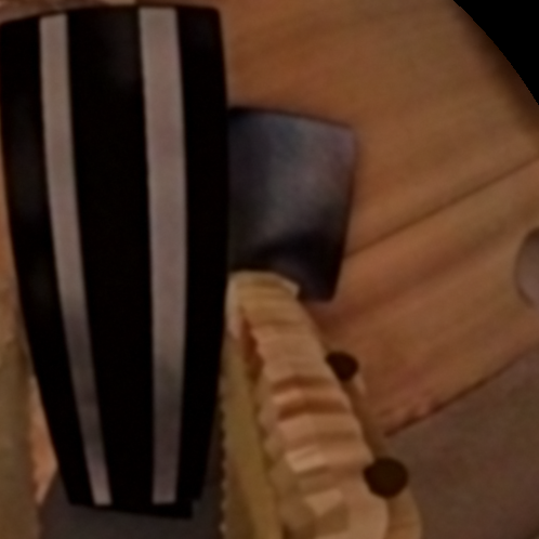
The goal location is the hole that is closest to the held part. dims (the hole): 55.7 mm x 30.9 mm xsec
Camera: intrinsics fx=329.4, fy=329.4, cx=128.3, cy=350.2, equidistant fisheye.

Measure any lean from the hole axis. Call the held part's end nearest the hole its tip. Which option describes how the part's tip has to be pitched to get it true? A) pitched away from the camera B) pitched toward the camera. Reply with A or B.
A

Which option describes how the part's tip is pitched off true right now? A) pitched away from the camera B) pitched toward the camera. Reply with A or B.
B

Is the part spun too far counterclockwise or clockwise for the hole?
Counterclockwise

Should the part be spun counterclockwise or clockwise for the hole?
Clockwise
